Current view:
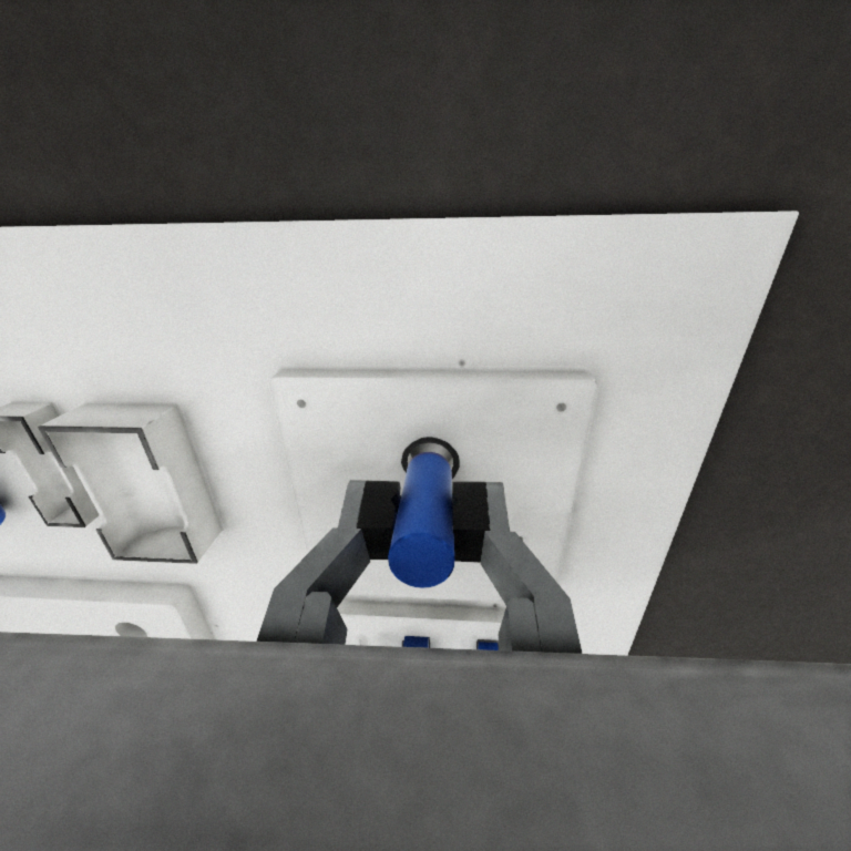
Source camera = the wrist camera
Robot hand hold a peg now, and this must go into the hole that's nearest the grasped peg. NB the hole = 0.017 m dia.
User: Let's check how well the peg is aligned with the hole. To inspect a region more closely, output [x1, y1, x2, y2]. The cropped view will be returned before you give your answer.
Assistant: [290, 380, 570, 660]
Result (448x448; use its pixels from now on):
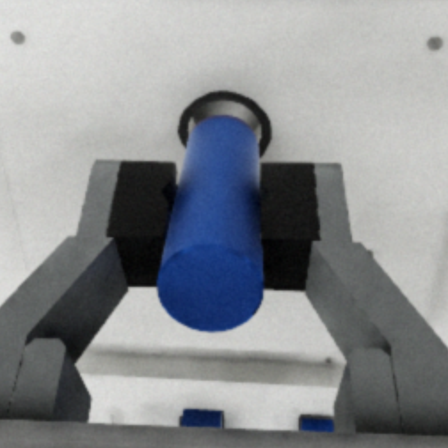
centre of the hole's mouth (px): (224, 131)
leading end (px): (222, 146)
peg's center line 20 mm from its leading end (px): (218, 191)
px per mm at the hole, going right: 4.3
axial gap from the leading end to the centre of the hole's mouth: 6.0 mm
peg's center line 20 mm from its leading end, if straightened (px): (216, 204)
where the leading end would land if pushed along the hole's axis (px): (224, 131)

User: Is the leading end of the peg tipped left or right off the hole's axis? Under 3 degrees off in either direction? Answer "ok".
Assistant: ok

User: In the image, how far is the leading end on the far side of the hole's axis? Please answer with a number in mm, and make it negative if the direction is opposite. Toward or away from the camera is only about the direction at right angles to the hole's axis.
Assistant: -0.1

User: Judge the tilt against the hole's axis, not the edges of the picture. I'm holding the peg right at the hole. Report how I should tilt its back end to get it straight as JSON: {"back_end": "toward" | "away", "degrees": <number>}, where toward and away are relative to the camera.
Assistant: {"back_end": "away", "degrees": 9}
